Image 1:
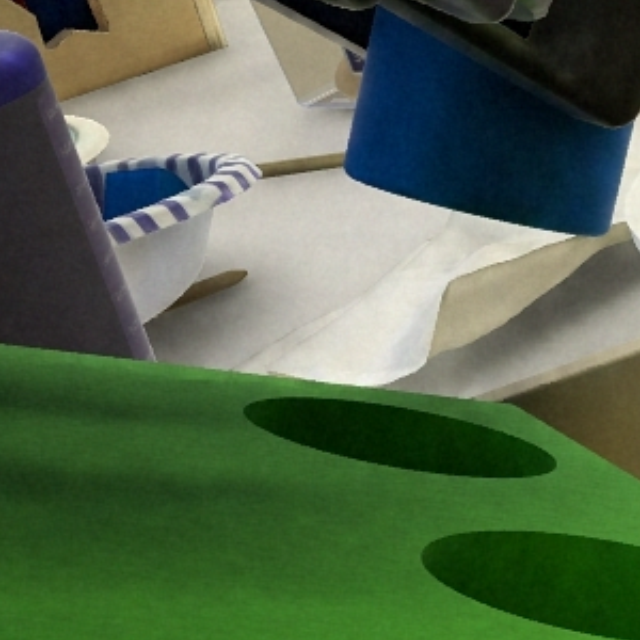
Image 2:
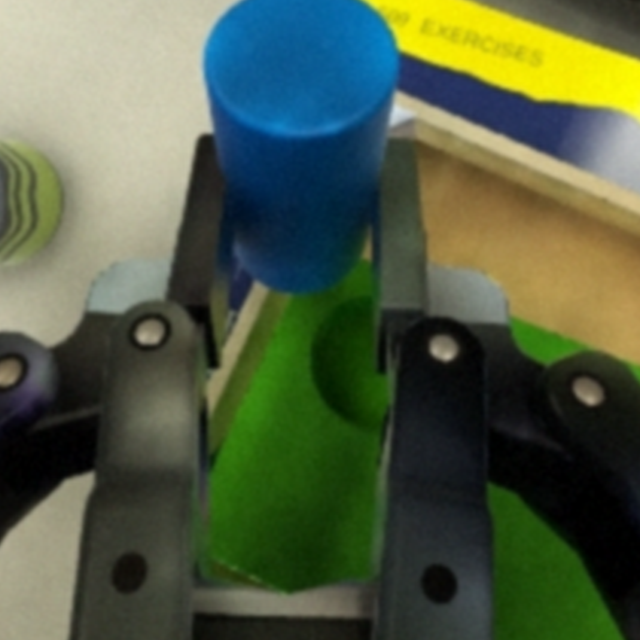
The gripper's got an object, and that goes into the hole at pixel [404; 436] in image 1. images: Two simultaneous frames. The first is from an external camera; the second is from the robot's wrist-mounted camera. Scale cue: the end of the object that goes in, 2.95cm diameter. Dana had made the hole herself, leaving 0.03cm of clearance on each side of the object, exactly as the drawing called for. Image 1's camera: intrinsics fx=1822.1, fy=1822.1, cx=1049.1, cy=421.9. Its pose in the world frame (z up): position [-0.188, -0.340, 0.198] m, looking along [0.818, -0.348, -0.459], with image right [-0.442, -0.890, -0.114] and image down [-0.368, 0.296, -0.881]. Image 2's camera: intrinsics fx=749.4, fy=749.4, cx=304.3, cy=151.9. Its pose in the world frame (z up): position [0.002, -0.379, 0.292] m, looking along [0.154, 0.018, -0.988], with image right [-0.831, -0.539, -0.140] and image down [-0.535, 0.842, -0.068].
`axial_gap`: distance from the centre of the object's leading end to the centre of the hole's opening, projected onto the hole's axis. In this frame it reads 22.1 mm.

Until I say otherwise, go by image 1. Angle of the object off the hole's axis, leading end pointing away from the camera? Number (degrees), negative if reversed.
-0.2
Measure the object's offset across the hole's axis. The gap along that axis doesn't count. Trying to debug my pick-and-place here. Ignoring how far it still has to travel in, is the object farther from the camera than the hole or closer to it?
Farther
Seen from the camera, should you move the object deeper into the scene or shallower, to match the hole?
Shallower
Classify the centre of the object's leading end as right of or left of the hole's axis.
Right
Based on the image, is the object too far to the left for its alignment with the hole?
No
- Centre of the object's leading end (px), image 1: (477, 206)
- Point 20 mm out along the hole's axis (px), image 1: (444, 242)
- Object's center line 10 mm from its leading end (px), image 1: (496, 120)
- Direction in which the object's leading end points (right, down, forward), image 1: [-0.25, 0.96, 0.11]
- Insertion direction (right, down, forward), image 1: [-0.24, 0.96, 0.12]
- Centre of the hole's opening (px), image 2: (376, 359)
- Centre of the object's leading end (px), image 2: (299, 231)
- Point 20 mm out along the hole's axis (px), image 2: (384, 330)
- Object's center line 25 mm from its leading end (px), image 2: (299, 171)
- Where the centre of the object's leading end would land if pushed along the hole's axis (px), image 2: (300, 271)
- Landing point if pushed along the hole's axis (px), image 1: (438, 394)
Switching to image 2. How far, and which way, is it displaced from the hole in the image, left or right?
19.6 mm left
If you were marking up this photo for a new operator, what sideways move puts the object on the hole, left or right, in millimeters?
Right, 19.6 mm
